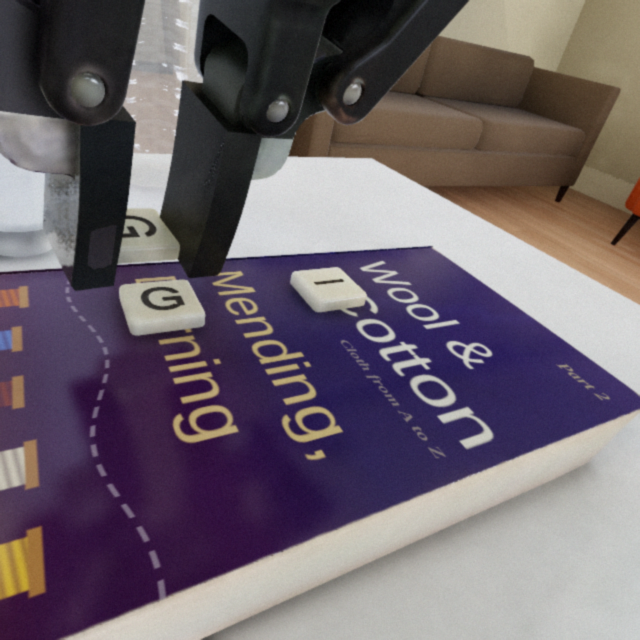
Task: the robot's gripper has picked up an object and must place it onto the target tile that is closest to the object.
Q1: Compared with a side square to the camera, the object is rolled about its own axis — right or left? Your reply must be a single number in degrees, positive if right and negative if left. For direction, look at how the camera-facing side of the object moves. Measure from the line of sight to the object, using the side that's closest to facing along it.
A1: 20

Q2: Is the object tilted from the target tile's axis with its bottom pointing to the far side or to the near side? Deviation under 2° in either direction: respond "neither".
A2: far side

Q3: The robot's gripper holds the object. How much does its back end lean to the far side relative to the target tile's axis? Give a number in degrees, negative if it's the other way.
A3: -5

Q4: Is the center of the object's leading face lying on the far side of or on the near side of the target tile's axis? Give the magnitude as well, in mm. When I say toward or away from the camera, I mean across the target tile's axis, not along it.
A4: 3 mm to the far side

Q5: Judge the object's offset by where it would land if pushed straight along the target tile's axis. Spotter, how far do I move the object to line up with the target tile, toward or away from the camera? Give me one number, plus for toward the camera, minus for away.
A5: +3 mm

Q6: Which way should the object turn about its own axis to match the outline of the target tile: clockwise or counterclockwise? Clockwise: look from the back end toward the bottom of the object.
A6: clockwise

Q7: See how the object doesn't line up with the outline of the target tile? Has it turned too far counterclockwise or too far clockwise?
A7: counterclockwise

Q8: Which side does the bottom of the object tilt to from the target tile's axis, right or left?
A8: left

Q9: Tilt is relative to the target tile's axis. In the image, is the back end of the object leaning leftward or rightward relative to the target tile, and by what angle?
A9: Rightward, 6°
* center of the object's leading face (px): (130, 241)
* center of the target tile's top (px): (161, 298)
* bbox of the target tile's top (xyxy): [117, 277, 207, 323]
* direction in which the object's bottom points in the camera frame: [-0.31, 0.76, 0.57]
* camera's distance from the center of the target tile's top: 13.3 cm
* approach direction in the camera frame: [-0.19, 0.82, 0.55]
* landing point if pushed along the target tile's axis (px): (132, 292)
